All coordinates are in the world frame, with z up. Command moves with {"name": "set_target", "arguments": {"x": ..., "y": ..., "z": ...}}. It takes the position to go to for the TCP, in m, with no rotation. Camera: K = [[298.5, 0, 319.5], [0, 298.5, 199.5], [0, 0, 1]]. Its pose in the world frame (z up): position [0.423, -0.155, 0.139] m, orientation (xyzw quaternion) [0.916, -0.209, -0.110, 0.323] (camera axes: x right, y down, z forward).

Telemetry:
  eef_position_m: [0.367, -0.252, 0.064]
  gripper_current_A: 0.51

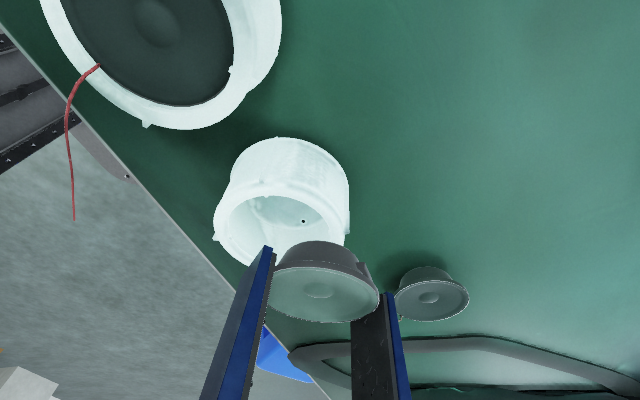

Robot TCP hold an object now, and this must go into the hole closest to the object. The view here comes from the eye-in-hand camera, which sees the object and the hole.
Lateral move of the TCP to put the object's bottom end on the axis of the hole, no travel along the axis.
{"name": "set_target", "arguments": {"x": 0.351, "y": -0.238, "z": 0.064}}
